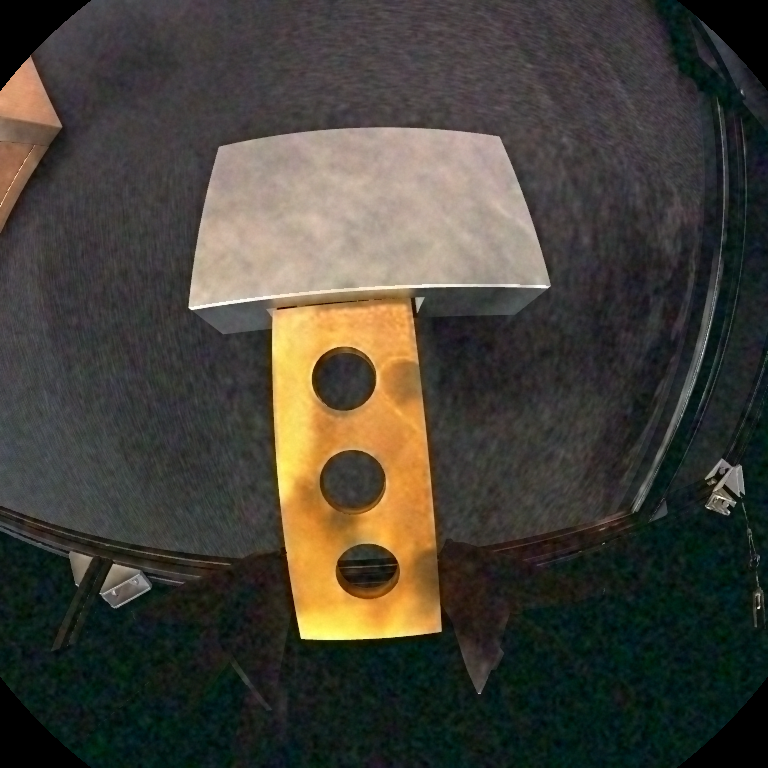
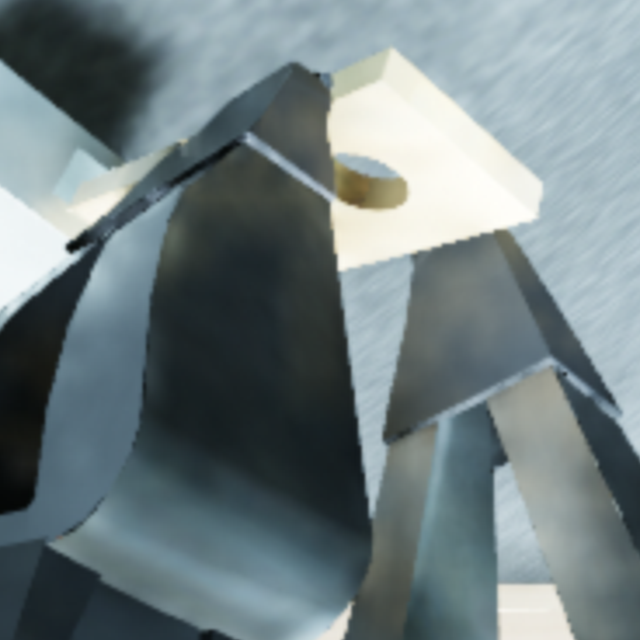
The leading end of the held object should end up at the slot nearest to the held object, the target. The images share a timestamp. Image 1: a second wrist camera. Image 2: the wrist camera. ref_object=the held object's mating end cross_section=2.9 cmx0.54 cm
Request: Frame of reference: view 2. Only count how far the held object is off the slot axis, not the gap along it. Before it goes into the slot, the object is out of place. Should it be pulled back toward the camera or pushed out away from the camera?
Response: Pushed out

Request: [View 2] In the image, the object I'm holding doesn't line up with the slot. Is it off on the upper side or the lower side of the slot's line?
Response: lower
